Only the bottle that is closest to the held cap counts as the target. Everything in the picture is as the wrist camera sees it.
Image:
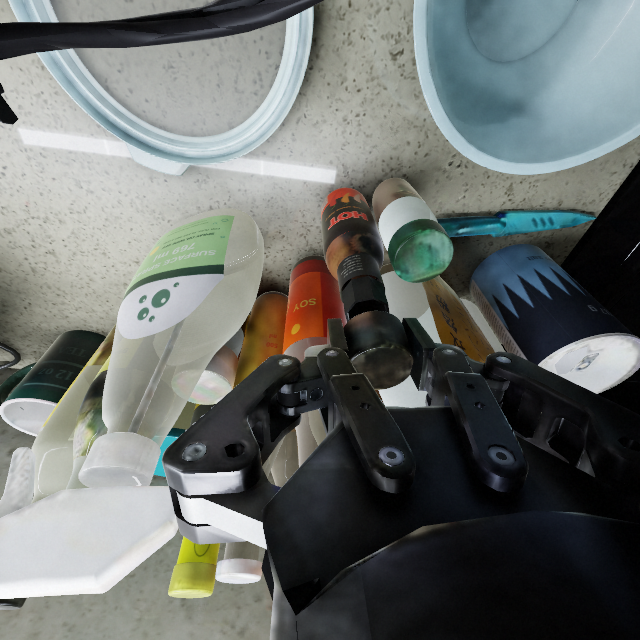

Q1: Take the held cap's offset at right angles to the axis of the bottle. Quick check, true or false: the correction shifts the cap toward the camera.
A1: False
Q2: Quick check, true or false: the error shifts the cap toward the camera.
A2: True
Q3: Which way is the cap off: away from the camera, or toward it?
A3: toward
